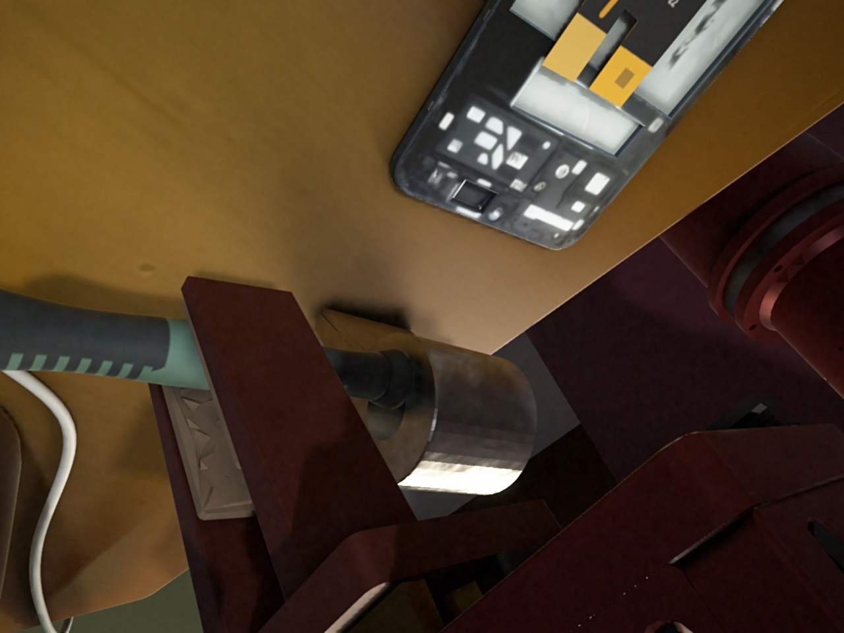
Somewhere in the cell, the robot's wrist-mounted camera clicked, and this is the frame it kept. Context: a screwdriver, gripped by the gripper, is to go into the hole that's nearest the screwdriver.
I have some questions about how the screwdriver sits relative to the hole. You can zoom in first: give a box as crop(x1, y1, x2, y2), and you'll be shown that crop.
crop(280, 260, 480, 460)
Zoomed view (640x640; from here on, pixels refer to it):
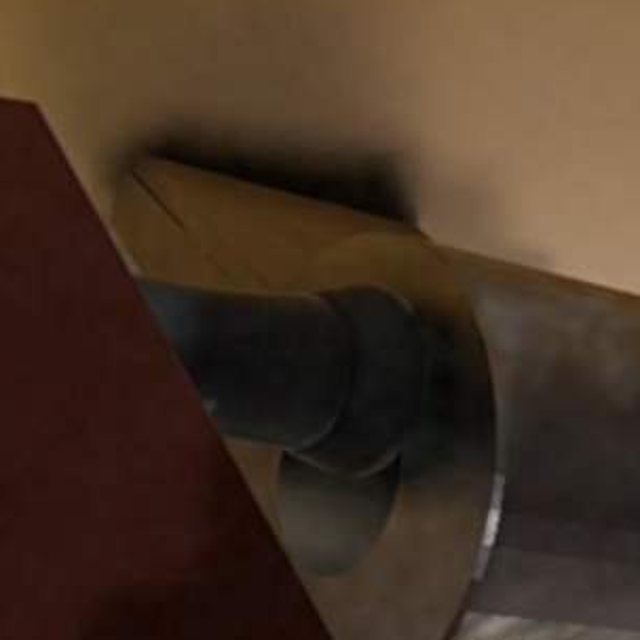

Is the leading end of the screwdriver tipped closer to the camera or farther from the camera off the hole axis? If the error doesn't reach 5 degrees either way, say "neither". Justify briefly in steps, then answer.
If it were straight, the screwdriver would be seen about 53° from end-on
It's seen about 50° from end-on
Its rear end leans 53 - 50 = 3° closer to the camera, so its leading end points farther from the camera
=> neither

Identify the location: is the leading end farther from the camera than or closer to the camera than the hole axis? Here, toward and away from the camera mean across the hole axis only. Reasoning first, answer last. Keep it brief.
Leading end at [384, 382], hole at [336, 472]
Gap along the axis ≈ 0.0 mm
Pushed straight in, it lands at [384, 382]
Its miss has a component of 30.6 px closer to the camera
Scale that way ≈ 7.48 px/mm
Offset = 30.6 / 7.48 = 4.1 mm
=> Closer

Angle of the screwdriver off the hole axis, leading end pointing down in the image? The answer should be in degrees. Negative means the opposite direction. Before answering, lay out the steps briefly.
Leading end at [384, 382]
10 mm back along its center line: [283, 369]
If it were straight, that would be at [279, 361]
The difference has a component of 7.5 px down in the image
At about 13.31 px/mm, that's 7.5 / 13.31 = 0.6 mm
Its rear end leans asin(0.6 / 10) = 3° that way, so its leading end points up in the image
=> -3

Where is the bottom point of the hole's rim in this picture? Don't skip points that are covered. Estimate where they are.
[317, 575]

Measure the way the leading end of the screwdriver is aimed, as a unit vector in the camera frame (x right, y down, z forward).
[0.73, 0.16, 0.66]

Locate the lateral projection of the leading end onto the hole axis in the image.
[336, 472]

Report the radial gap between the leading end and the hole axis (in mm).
8.7 mm
